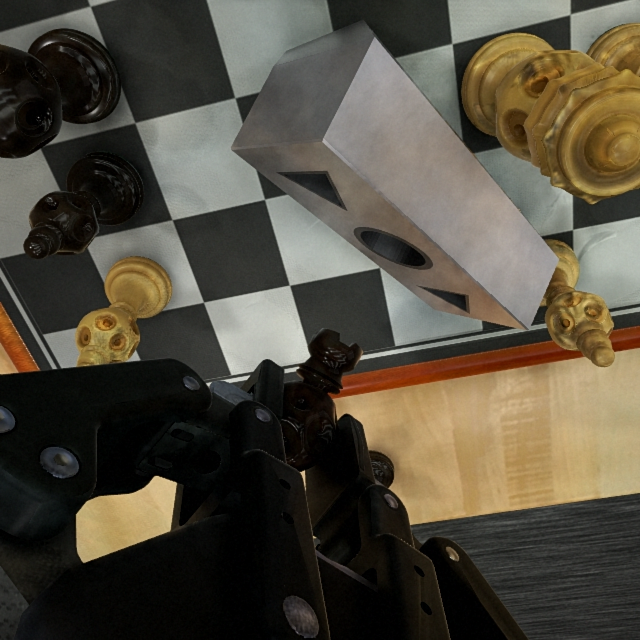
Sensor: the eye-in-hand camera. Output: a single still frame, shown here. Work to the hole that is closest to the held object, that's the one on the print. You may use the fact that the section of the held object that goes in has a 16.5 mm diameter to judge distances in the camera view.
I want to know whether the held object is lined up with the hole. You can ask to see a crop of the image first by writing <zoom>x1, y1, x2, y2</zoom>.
<zoom>230, 190, 540, 500</zoom>
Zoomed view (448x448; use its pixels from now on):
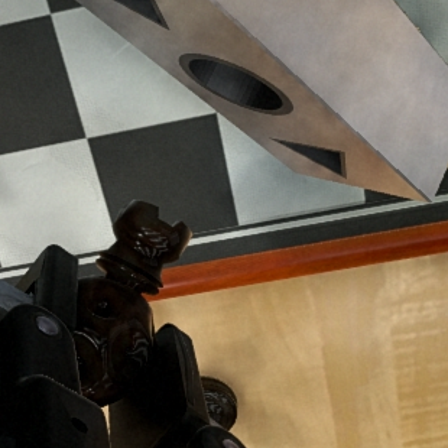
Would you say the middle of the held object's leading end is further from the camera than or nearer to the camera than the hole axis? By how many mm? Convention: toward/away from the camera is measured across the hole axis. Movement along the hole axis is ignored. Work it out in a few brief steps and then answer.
Leading end at (159, 216), hole at (234, 85)
Gap along the axis ≈ 32.2 mm
Pushed straight in, it lands at (220, 86)
Its miss has a component of 7.0 px further from the camera
Scale that way ≈ 1.33 px/mm
Offset = 7.0 / 1.33 = 5.3 mm
Answer: Further, 5.3 mm
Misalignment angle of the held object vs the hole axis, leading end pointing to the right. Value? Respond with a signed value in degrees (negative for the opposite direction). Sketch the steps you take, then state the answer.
Leading end at (159, 216)
30 mm back along its center line: (95, 340)
If it were straight, that would be at (99, 343)
The difference has a component of 3.8 px to the left
At about 4.76 px/mm, that's 3.8 / 4.76 = 0.8 mm
Its rear end leans asin(0.8 / 30) = 2° that way, so its leading end points to the right
Answer: 2
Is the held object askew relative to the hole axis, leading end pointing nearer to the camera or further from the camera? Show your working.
If it were straight, the held object would be seen about 84° from end-on
It's seen about 75° from end-on
Its rear end leans 84 - 75 = 9° nearer to the camera, so its leading end points further from the camera
Answer: Further
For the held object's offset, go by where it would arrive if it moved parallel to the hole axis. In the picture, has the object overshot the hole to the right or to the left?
It has overshot to the left.
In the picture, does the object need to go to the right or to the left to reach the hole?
It needs to go to the right.
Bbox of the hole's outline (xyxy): [188, 59, 282, 110]
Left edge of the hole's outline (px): (188, 63)
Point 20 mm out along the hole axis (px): (195, 167)
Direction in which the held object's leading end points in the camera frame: [0.45, -0.85, 0.28]
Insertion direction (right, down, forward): [0.43, -0.89, 0.13]
